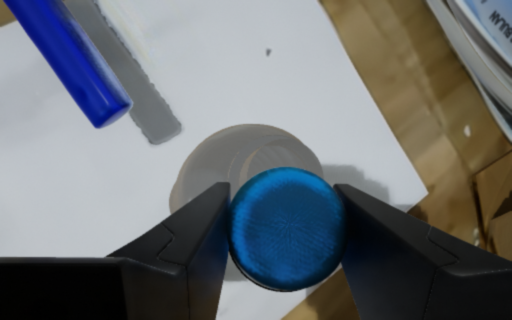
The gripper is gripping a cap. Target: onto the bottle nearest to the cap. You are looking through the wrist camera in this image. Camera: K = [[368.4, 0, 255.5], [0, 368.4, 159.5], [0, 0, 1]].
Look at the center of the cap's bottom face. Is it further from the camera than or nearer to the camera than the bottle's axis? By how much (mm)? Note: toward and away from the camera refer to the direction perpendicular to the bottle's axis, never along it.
nearer, 3 mm
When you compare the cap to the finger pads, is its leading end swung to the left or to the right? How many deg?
left, 1°
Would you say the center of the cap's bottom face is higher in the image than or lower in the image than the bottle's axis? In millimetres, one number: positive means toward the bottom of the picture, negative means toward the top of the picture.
16
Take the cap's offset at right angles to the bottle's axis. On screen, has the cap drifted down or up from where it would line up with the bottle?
Down
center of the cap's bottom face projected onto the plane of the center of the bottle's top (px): (272, 230)
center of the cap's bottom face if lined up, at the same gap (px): (297, 178)
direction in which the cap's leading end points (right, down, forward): [-0.05, 0.33, 0.94]
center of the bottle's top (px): (286, 179)
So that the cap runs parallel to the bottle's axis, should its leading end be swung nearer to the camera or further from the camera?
nearer
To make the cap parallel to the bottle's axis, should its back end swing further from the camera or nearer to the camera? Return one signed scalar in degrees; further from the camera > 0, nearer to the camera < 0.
15
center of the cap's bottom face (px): (281, 233)
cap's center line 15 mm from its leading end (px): (288, 224)
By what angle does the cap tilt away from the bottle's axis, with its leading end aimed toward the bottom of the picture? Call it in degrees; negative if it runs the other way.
13
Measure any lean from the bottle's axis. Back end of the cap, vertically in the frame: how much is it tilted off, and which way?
13°, up
